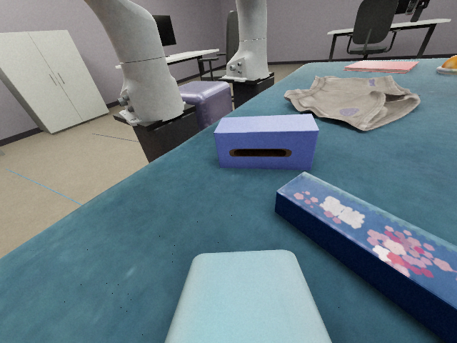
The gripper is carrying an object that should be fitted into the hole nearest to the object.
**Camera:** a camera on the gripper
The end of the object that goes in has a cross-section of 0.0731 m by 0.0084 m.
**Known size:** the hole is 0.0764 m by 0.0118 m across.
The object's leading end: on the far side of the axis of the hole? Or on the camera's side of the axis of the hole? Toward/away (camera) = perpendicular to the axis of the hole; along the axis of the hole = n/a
camera's side

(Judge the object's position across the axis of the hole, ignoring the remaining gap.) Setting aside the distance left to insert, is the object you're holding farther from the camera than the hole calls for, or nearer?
Nearer

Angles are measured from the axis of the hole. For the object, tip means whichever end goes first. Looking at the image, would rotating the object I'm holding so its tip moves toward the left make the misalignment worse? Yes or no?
Yes

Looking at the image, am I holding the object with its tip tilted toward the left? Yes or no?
Yes

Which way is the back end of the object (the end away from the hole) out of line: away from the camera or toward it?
Toward it

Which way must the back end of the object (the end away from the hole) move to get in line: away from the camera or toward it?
Away from the camera

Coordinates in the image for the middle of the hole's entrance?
(259, 152)

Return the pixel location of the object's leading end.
(242, 253)

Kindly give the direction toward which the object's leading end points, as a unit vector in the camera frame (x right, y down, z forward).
[0.05, -0.26, 0.97]

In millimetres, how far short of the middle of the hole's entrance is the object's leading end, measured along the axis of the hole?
Can't tell exactly at this size: about 157 to 185 mm. A closer look would settle it.

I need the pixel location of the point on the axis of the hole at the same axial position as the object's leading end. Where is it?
(247, 263)

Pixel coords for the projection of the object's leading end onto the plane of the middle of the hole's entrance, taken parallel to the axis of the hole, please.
(256, 144)
